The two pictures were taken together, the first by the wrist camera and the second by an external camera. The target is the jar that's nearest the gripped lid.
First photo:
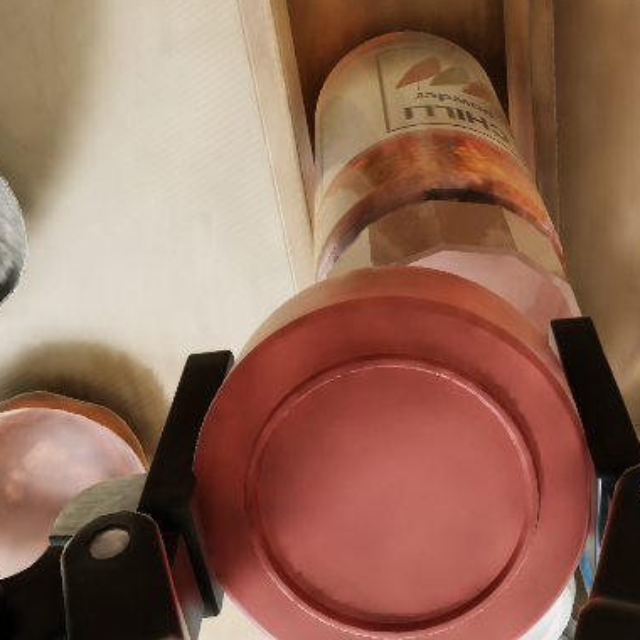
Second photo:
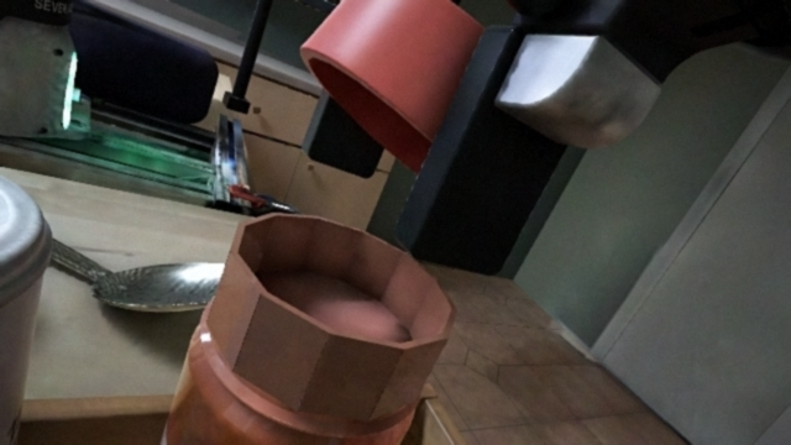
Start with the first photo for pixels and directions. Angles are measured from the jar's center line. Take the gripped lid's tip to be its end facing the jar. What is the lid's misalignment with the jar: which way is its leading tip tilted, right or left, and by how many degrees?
Right, 3 degrees
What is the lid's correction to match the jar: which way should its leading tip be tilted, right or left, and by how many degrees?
Left, 3 degrees
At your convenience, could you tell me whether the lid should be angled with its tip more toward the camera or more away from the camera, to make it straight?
Toward
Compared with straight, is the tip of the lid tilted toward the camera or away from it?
The tip is tilted 22° away from the camera.
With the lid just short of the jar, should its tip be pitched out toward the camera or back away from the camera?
Out toward the camera
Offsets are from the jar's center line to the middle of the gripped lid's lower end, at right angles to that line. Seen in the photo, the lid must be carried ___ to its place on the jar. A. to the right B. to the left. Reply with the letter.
A
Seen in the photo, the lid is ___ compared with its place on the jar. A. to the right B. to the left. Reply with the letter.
B
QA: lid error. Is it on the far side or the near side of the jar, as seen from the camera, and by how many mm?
Near side, 6.4 mm
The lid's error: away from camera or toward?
Toward the camera.
